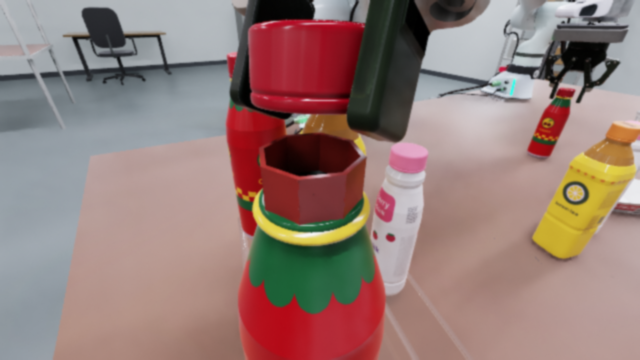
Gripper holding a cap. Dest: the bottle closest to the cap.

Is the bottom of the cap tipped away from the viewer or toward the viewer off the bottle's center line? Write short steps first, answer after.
If it were straight, the cap would be seen about 74° from end-on
It's seen about 83° from end-on
Its top leans 83 - 74 = 9° away from the viewer, so its bottom points toward the viewer
Answer: toward
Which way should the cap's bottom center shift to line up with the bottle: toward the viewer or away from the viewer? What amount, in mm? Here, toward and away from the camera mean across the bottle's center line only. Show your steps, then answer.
Bottom at [317, 105], bottle at [311, 152]
Gap along the axis ≈ 11.2 mm
Pushed straight on, it lands at [317, 142]
Its miss has a component of 9.5 px away from the viewer
Scale that way ≈ 1.43 px/mm
Offset = 9.5 / 1.43 = 6.6 mm
Answer: 6.6 mm toward
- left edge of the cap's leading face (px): [252, 103]
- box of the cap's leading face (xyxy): [251, 98, 383, 115]
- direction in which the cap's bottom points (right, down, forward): [-0.03, 0.93, 0.37]
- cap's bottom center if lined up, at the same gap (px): [311, 112]
